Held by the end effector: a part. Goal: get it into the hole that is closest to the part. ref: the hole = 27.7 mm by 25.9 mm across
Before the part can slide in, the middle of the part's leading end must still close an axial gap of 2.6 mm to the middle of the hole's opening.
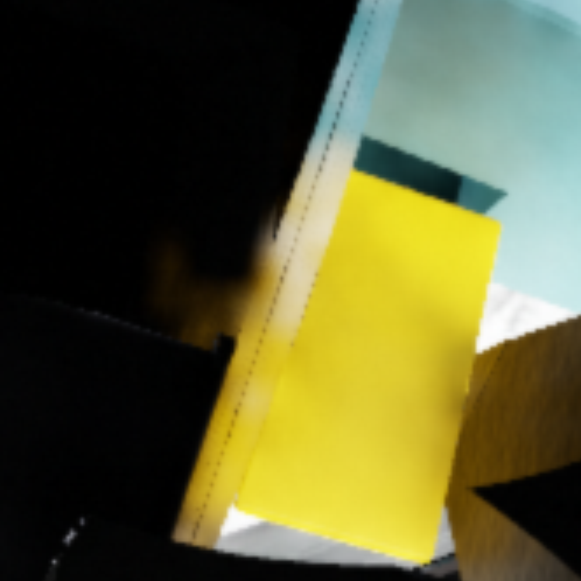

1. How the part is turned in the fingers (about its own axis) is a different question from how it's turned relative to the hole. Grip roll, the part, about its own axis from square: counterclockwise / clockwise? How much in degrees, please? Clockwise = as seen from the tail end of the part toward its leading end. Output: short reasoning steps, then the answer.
Across its leading end, its midline runs from (336, 195) to (477, 244)
Square in the fingers, that would run from (336, 194) to (477, 245)
So it's rolled about 1° counterclockwise
=> Counterclockwise, 1°

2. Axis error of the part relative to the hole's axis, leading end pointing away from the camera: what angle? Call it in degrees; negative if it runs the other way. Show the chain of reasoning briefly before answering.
If it were straight, the part would be seen about 64° from end-on
It's seen about 66° from end-on
Its tail end leans 66 - 64 = 2° farther from the camera, so its leading end points closer to the camera
=> -2

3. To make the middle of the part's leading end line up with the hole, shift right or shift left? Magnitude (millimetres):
Left, 2.1 mm

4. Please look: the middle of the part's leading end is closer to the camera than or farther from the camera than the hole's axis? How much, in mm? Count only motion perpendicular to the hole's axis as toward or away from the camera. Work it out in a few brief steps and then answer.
Leading end at (407, 220), hole at (402, 193)
Gap along the axis ≈ 2.6 mm
Pushed straight in, it lands at (411, 207)
Its miss has a component of 11.0 px farther from the camera
Scale that way ≈ 2.66 px/mm
Offset = 11.0 / 2.66 = 4.1 mm
=> Farther, 4.1 mm

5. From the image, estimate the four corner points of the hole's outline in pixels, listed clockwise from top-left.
(345, 127), (509, 193), (446, 245), (310, 194)

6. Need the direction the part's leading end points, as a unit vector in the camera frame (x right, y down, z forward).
[0.25, -0.87, 0.43]

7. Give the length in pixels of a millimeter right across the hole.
5.9

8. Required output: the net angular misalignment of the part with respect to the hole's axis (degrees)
2°
